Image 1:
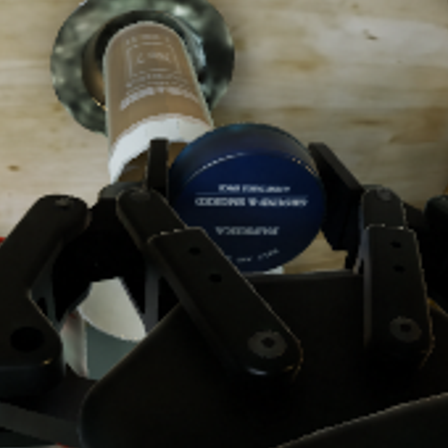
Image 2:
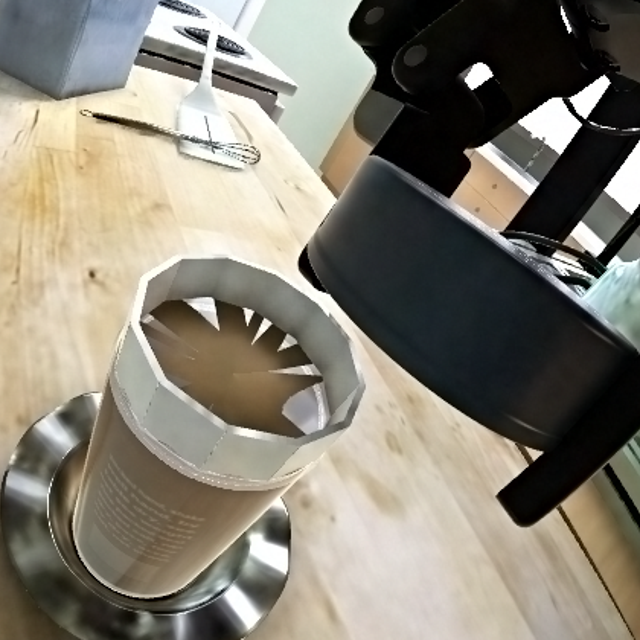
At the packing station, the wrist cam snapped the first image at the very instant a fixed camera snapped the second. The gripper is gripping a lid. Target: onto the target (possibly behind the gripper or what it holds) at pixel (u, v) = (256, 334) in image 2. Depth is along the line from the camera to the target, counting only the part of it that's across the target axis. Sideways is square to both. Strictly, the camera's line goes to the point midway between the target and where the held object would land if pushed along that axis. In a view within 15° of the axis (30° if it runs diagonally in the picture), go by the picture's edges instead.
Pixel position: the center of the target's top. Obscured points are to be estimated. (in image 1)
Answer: (171, 186)

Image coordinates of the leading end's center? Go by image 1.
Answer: (241, 190)

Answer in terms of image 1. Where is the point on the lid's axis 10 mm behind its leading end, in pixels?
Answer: (245, 208)

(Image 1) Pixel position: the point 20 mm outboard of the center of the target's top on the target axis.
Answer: (179, 224)

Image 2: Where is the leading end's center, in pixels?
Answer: (450, 331)

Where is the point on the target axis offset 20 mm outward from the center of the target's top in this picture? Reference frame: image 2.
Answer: (309, 247)

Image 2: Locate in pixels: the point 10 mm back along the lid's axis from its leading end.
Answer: (488, 279)

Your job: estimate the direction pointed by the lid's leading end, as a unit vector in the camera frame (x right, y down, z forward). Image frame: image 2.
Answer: [-0.49, 0.79, 0.36]

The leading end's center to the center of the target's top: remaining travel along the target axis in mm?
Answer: 22 mm

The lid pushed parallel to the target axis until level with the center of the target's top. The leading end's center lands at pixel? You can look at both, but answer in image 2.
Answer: (373, 414)

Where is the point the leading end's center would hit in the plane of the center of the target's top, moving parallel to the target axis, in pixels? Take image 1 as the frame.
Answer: (226, 149)

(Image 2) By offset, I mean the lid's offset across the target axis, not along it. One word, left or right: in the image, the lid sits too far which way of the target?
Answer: right

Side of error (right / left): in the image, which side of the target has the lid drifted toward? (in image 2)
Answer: Right

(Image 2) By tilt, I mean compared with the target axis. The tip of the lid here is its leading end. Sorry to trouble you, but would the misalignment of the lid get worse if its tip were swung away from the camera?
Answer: No

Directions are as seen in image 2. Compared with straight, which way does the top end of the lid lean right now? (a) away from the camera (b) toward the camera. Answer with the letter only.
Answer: a

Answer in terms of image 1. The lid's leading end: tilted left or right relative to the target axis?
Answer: Right

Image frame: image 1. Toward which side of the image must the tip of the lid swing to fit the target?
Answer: Left
